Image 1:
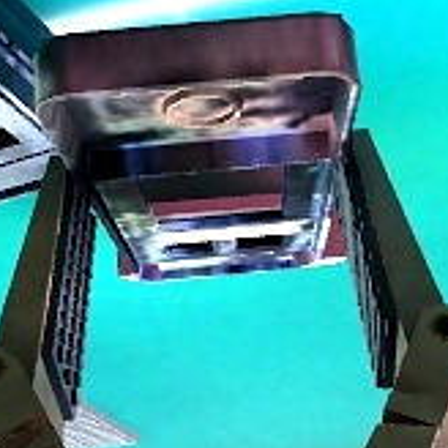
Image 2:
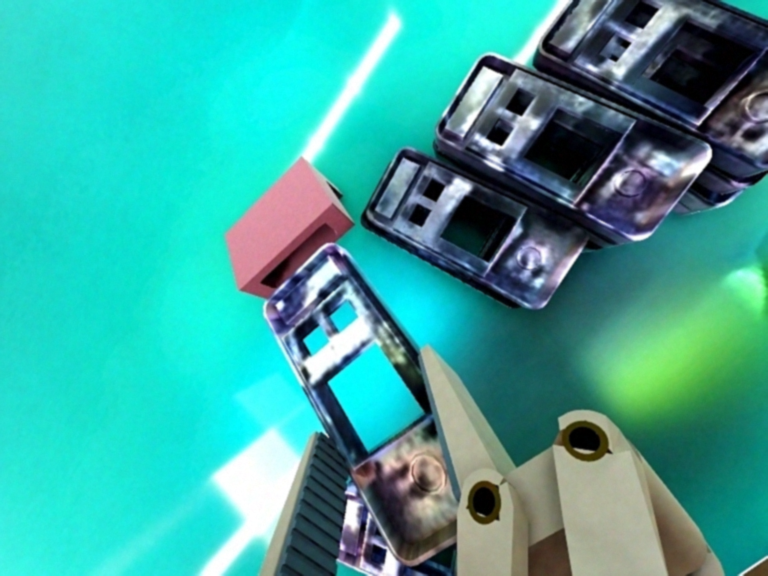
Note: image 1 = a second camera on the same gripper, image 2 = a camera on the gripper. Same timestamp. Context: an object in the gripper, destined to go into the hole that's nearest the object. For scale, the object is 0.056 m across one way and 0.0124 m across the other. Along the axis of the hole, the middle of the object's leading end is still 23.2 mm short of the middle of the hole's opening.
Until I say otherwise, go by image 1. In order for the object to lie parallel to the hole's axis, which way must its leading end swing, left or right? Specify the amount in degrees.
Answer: Left, 3 degrees
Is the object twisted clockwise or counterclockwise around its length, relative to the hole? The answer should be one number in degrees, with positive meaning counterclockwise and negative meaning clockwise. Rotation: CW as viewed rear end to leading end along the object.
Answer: 0
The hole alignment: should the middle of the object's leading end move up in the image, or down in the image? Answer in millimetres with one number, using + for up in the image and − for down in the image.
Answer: +10.7
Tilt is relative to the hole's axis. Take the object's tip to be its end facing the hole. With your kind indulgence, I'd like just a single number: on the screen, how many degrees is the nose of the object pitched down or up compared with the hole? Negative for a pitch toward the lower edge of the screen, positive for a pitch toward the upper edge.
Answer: -12°
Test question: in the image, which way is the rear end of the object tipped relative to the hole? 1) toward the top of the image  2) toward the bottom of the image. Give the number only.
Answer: 1
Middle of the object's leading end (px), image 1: (227, 256)
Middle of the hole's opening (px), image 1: (233, 229)
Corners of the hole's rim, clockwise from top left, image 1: (147, 216), (314, 203), (318, 241), (150, 255)
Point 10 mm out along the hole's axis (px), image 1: (234, 226)
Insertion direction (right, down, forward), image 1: [-0.06, 0.08, 1.00]
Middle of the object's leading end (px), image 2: (301, 275)
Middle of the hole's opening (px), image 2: (298, 257)
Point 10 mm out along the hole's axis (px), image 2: (303, 269)
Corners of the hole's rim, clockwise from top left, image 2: (258, 282), (324, 222), (338, 233), (275, 289)
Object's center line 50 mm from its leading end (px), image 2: (350, 352)
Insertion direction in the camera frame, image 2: [-0.46, -0.73, 0.51]
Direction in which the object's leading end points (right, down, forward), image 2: [-0.57, -0.75, 0.32]
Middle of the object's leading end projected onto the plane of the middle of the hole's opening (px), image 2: (289, 247)
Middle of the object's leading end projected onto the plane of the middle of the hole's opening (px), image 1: (227, 260)
